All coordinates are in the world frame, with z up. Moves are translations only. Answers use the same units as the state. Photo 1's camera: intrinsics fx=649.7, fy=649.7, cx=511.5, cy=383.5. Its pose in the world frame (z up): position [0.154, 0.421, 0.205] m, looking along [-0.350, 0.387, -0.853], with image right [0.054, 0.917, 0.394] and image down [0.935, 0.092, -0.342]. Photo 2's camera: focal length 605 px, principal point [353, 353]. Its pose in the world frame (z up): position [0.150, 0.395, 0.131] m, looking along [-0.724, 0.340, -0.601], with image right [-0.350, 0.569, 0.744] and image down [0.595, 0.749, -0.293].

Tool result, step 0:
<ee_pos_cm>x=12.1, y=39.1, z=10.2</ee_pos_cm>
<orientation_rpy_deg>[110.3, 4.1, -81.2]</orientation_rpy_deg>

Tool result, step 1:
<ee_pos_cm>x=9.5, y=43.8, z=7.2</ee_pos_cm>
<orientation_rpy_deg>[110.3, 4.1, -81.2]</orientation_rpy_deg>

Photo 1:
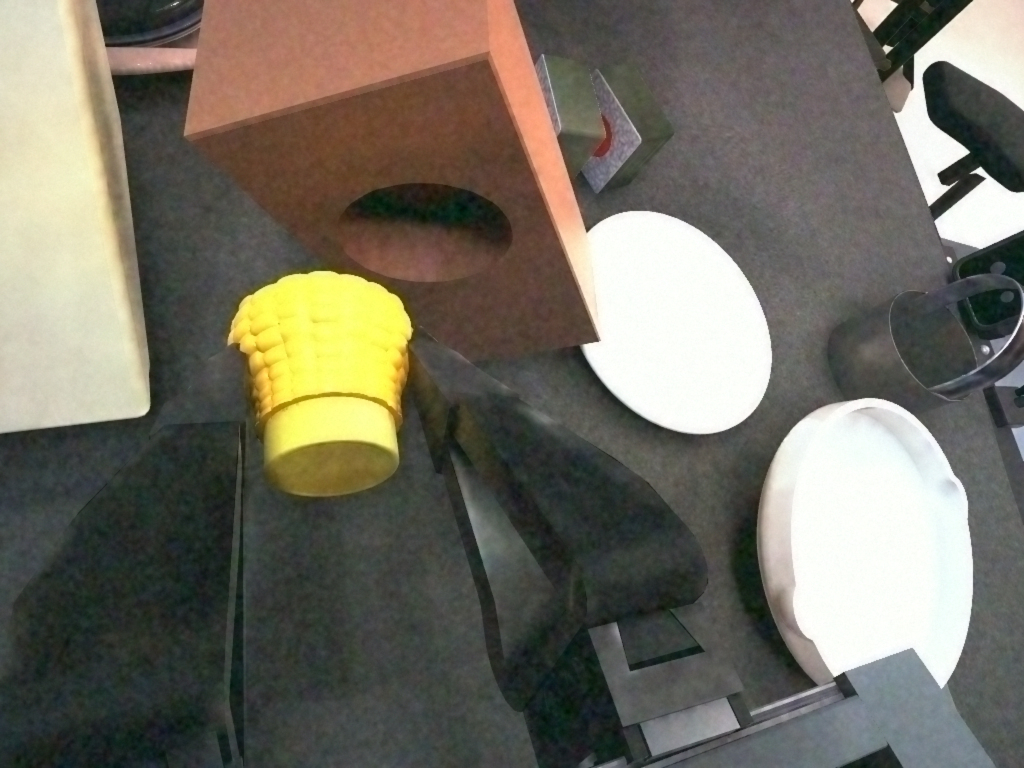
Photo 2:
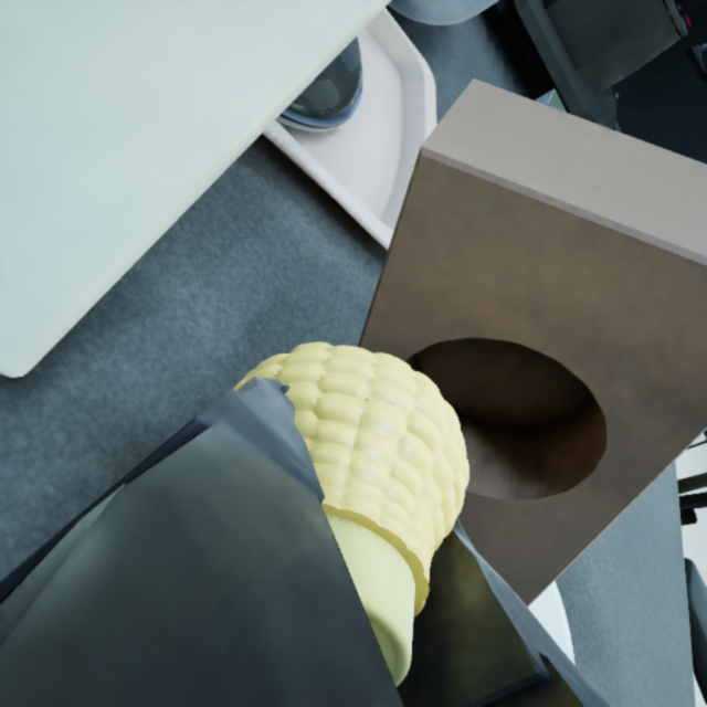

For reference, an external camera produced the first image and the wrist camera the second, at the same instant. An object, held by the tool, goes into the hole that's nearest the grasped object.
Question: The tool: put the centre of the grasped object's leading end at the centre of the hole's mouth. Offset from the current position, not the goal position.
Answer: x=-2.1, y=2.1, z=1.1

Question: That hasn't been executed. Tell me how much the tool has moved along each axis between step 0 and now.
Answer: x=-2.6, y=4.7, z=-3.0

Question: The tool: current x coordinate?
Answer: 9.5

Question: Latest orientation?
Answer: [110.3, 4.1, -81.2]
